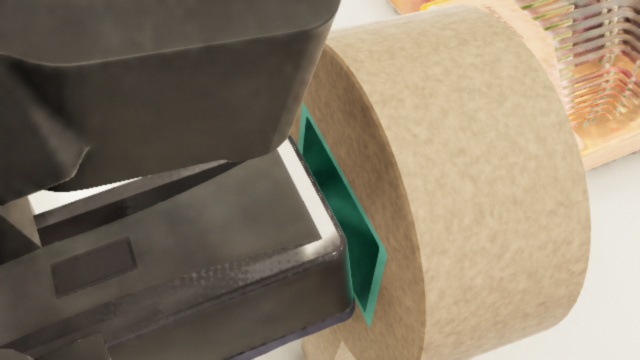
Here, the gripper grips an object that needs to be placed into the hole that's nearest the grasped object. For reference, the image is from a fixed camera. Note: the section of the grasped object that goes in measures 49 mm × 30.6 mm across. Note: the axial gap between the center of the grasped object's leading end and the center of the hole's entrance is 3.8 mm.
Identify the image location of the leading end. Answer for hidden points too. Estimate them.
(324, 217)
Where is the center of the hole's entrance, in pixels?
(335, 212)
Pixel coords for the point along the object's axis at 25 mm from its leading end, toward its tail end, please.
(240, 249)
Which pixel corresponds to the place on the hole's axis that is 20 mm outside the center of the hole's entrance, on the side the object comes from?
(269, 231)
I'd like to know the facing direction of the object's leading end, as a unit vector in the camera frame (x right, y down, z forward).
[0.93, -0.34, 0.17]
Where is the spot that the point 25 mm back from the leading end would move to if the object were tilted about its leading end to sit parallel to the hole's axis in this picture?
(239, 242)
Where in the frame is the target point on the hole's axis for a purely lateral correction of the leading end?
(323, 216)
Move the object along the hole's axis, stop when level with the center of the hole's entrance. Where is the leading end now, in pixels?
(336, 214)
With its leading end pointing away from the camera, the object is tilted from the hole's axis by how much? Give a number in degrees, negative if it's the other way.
-8
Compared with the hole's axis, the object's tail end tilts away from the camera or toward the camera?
away
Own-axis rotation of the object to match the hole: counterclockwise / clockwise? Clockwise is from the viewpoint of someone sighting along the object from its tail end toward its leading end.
clockwise
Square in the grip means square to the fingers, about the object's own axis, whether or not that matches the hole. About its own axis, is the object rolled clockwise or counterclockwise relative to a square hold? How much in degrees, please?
counterclockwise, 16°
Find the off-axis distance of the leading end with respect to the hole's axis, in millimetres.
1.0 mm
